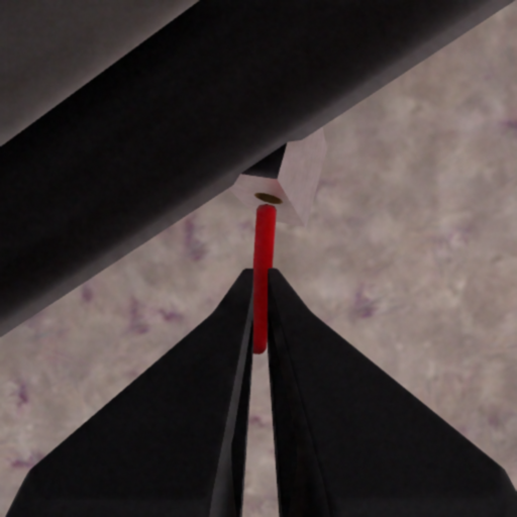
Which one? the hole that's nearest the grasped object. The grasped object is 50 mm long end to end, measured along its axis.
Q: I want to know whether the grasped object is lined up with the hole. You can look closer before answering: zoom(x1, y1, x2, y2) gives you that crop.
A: zoom(170, 150, 340, 320)
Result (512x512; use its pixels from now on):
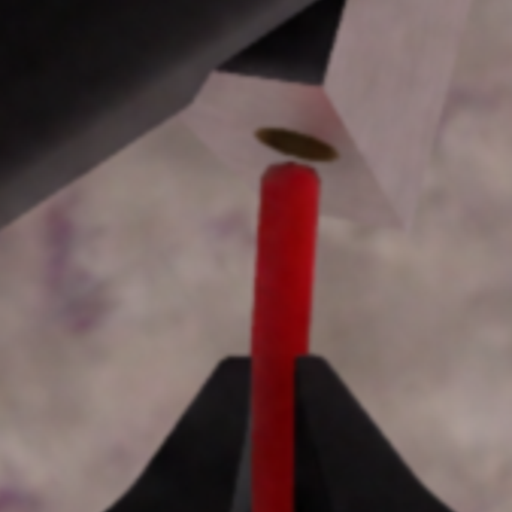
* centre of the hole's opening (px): [296, 145]
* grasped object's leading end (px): [292, 161]
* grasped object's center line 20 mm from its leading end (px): [279, 350]
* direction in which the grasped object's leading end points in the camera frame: [0.06, -0.99, -0.15]
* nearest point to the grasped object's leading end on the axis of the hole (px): [290, 168]
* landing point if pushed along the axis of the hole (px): [298, 137]

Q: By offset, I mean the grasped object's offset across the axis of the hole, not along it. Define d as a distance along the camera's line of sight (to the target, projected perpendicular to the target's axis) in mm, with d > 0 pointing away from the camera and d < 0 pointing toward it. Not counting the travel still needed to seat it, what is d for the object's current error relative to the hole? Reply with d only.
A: -2.9

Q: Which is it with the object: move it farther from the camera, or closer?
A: Move it farther from the camera, 2.9 mm.

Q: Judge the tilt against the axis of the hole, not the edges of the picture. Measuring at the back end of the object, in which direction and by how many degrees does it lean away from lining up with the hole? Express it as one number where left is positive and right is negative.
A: -12°

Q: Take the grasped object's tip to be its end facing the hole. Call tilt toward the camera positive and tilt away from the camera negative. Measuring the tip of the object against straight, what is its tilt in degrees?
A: +15°

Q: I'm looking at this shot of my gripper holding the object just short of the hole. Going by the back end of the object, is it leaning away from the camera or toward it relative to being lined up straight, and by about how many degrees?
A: Away from the camera, 15°
